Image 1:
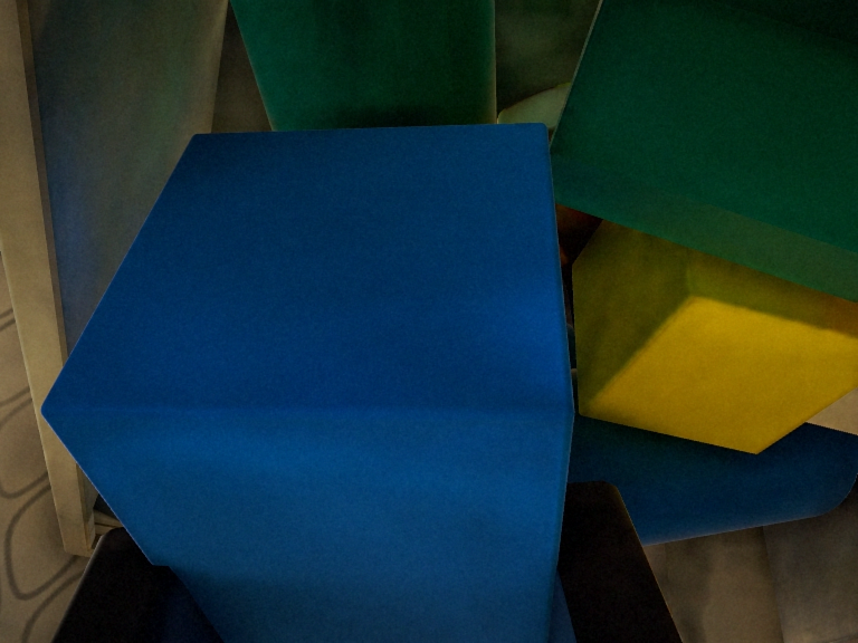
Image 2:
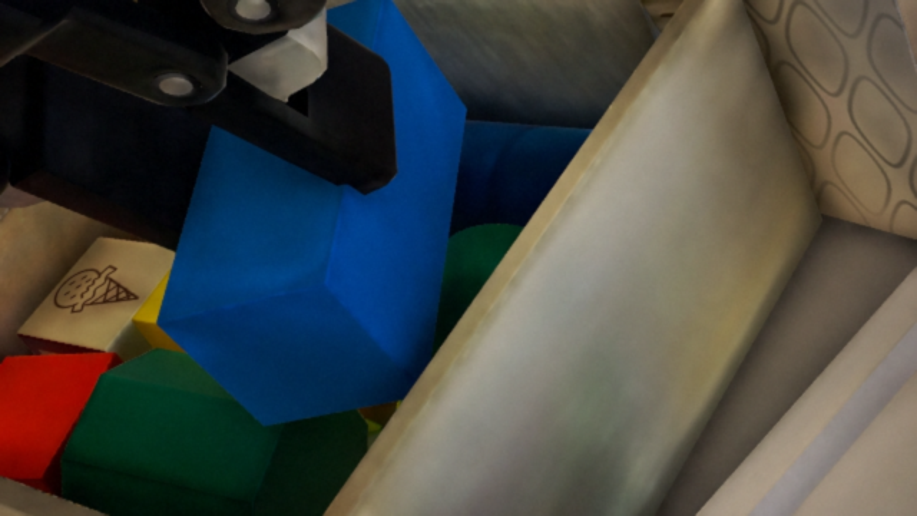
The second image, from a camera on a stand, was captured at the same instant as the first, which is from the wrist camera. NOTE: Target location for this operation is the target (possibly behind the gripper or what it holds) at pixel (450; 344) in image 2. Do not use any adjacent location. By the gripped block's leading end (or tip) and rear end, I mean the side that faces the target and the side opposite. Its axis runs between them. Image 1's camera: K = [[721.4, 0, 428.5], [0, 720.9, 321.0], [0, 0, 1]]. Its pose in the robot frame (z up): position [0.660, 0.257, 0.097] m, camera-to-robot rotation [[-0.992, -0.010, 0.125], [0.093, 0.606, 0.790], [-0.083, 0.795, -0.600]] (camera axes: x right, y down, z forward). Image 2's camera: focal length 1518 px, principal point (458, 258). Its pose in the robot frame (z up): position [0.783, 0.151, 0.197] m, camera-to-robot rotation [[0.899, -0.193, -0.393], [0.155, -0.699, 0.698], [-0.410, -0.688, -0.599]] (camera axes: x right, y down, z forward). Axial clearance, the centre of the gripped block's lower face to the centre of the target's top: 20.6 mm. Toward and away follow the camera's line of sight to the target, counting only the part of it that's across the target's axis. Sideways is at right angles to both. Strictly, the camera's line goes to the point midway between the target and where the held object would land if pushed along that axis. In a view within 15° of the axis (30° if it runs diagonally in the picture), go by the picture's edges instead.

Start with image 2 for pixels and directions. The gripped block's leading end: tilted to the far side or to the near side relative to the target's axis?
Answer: Far side
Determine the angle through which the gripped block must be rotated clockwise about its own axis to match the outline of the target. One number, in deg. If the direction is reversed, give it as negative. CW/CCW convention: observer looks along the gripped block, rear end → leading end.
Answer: -1
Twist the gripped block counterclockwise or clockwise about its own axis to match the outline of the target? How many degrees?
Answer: Counterclockwise, 1°
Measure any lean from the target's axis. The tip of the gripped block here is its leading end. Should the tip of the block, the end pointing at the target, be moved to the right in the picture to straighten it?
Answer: No
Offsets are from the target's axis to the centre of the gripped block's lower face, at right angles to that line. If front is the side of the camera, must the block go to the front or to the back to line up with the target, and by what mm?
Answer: To the front, 4.0 mm.
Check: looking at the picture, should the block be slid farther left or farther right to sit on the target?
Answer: Farther right
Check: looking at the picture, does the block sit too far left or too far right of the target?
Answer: Too far left
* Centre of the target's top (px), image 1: (376, 222)
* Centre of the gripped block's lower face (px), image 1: (401, 366)
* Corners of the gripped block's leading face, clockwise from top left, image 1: (191, 131), (547, 119), (529, 508), (319, 504)
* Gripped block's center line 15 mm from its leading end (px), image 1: (387, 485)
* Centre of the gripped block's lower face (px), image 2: (370, 260)
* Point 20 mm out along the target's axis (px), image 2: (399, 262)
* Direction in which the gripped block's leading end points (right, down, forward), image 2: [0.45, 0.59, 0.67]
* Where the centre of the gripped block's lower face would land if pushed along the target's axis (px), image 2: (424, 343)
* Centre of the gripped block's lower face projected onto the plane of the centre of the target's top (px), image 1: (418, 230)
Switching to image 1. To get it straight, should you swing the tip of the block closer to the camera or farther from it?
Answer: closer
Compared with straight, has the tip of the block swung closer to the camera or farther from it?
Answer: farther
